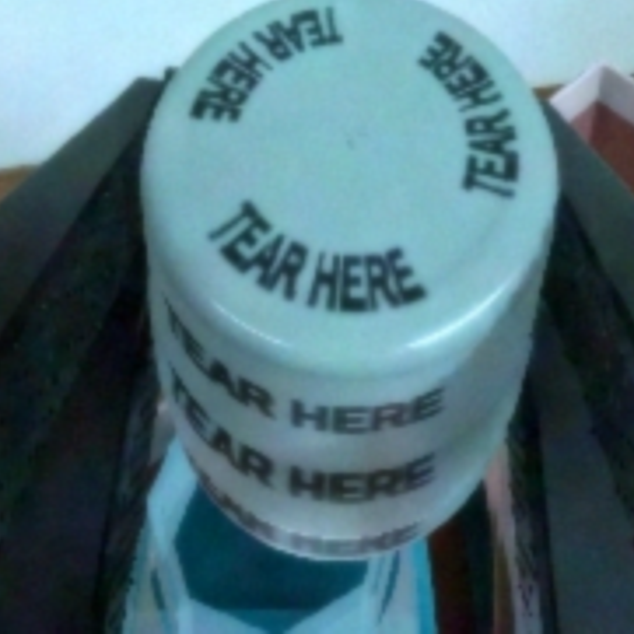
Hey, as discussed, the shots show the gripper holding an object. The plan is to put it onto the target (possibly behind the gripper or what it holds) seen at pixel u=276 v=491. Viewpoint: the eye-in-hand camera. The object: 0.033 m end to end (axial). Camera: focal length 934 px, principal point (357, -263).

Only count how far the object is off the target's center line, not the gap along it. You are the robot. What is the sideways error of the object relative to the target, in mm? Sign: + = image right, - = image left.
+5.9 mm
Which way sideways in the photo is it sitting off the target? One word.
right
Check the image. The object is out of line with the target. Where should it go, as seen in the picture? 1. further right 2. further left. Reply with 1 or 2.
2
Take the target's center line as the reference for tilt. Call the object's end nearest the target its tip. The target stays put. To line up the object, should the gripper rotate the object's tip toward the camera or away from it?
Rotate the tip 8° toward the camera.
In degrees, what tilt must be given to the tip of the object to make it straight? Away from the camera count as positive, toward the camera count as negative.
-8°
